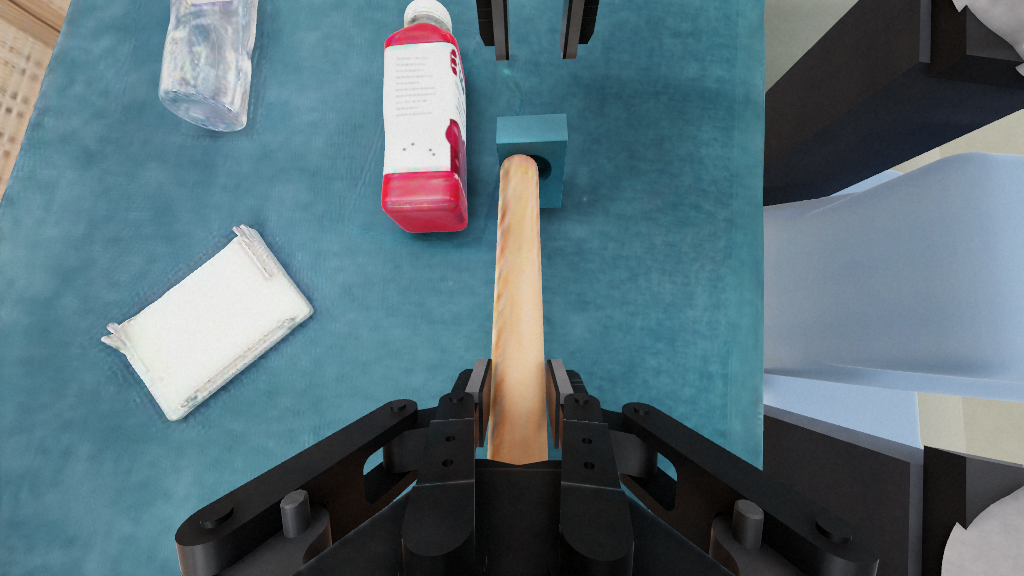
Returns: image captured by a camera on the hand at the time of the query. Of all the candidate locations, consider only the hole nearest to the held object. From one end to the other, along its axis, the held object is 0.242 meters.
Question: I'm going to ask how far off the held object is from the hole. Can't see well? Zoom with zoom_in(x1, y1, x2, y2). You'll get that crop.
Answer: zoom_in(420, 110, 600, 290)
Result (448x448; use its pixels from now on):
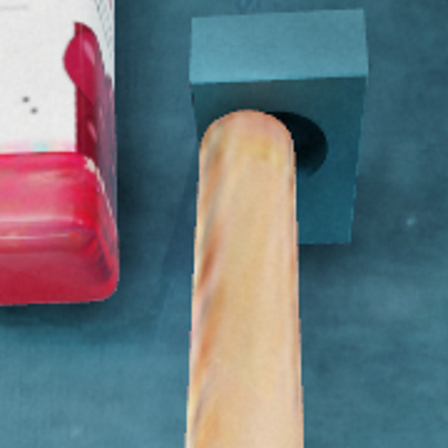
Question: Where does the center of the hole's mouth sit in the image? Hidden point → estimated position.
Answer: [275, 151]
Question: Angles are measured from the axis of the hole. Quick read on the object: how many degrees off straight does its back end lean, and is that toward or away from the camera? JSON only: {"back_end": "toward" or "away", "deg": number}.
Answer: {"back_end": "toward", "deg": 6}
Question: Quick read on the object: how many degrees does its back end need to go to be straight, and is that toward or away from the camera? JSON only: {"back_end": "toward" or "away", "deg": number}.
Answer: {"back_end": "away", "deg": 6}
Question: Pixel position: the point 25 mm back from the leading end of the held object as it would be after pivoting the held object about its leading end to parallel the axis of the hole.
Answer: [246, 219]
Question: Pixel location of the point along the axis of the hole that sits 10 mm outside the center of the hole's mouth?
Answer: [276, 178]
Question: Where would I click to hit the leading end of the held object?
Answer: [247, 147]
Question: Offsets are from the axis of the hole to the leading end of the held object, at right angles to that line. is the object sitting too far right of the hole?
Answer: no
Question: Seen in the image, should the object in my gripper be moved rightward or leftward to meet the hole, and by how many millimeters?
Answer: Rightward, 8.1 mm
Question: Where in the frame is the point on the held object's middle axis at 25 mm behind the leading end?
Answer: [246, 212]
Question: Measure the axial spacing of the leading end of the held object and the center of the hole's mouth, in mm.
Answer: 2.2
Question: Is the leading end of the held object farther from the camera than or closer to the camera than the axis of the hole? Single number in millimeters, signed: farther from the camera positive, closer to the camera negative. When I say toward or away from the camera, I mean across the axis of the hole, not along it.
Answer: -4.1
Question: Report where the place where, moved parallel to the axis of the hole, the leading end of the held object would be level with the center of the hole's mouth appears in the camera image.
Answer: [247, 141]
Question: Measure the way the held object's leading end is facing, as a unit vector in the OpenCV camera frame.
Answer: [0.01, -0.87, 0.50]
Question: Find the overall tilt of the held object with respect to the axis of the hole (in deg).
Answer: 6
